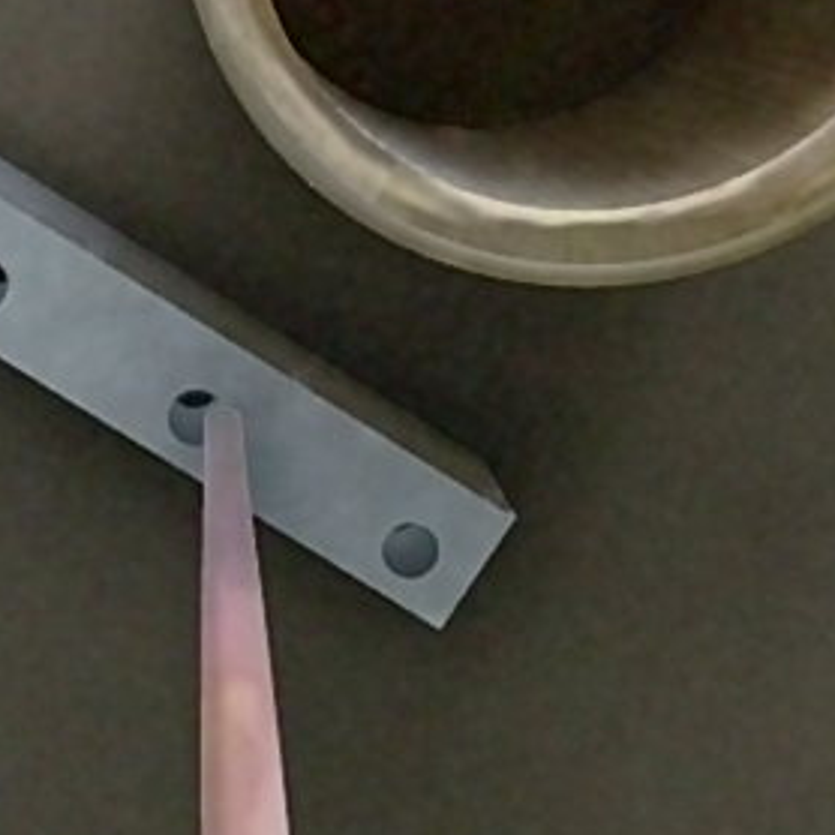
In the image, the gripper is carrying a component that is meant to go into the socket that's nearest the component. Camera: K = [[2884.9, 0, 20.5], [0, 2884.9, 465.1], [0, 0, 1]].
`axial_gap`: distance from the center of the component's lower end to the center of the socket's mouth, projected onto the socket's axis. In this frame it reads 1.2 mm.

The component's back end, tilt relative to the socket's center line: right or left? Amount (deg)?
0 deg

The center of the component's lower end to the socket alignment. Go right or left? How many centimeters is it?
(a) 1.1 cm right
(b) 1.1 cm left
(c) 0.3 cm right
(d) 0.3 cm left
d

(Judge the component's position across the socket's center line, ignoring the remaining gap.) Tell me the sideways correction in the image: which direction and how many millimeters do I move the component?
Left, 3 mm

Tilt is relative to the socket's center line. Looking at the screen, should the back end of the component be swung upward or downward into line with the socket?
upward

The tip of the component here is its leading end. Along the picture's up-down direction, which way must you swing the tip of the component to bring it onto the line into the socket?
Downward
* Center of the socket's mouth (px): [196, 418]
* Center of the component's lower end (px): [222, 419]
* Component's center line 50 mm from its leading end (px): [228, 526]
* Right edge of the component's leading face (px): [239, 419]
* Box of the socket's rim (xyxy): [167, 389, 224, 446]
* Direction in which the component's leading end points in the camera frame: [0.05, -0.26, 0.96]
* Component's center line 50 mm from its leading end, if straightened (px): [229, 495]
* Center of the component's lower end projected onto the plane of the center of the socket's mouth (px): [222, 417]
